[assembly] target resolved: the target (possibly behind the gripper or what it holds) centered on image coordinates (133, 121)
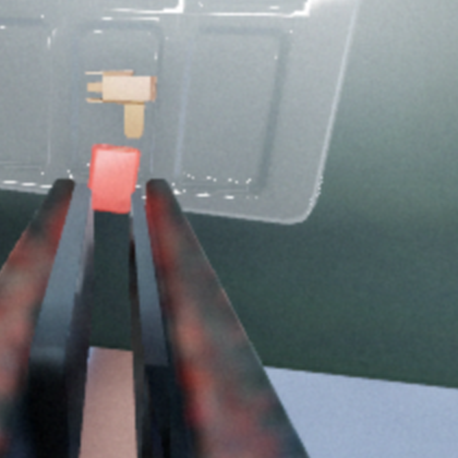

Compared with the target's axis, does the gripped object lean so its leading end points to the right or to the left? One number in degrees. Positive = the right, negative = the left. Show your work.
Leading end at (112, 174)
10 mm back along its center line: (111, 194)
If it were straight, that would be at (100, 192)
The difference has a component of 11.1 px to the right
At about 6.3 px/mm, that's 11.1 / 6.3 = 1.8 mm
Its back end leans asin(1.8 / 10) = 10° that way, so its leading end points to the left
Final answer: -10

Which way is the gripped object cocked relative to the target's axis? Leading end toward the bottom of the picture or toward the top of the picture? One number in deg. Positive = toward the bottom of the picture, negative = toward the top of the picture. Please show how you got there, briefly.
Leading end at (112, 174)
10 mm back along its center line: (111, 194)
If it were straight, that would be at (100, 192)
The difference has a component of 1.7 px toward the bottom of the picture
At about 6.09 px/mm, that's 1.7 / 6.09 = 0.3 mm
Its back end leans asin(0.3 / 10) = 2° that way, so its leading end points toward the top of the picture
Final answer: -2

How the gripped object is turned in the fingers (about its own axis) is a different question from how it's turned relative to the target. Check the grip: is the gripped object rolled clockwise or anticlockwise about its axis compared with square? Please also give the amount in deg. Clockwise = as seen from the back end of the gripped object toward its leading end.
clockwise, 7°

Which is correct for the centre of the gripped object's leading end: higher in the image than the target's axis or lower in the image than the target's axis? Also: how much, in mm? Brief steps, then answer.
Leading end at (112, 174), target at (133, 121)
Gap along the axis ≈ 25.1 mm
Pushed straight on, it lands at (132, 146)
Its miss has a component of 24.9 px toward the bottom of the picture
Scale that way ≈ 4.29 px/mm
Offset = 24.9 / 4.29 = 5.8 mm
Final answer: lower, 5.8 mm

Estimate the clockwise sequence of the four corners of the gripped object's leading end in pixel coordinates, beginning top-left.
(93, 141), (139, 147), (130, 206), (87, 201)
